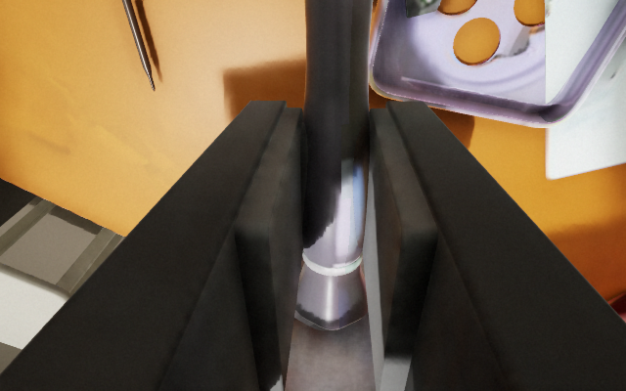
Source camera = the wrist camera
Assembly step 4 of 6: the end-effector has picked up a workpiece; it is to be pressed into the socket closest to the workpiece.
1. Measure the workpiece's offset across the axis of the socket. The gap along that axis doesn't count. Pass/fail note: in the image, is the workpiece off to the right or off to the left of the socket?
Off to the right
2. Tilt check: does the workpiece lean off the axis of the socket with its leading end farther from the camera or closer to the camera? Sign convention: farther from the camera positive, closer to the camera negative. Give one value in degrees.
-3.7
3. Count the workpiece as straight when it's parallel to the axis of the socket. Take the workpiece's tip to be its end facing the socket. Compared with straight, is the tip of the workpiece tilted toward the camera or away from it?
The tip is tilted 3.7° toward the camera.
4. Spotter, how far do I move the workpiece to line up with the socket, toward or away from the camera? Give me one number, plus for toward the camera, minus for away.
-6 mm
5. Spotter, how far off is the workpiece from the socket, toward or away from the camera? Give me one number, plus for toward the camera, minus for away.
+6 mm
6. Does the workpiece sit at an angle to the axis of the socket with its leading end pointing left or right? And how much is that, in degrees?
right, 0.1°
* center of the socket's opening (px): (323, 296)
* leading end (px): (331, 301)
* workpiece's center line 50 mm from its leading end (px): (336, 89)
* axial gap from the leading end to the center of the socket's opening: 5 mm
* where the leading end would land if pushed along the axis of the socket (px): (331, 315)
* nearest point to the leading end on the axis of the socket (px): (323, 282)
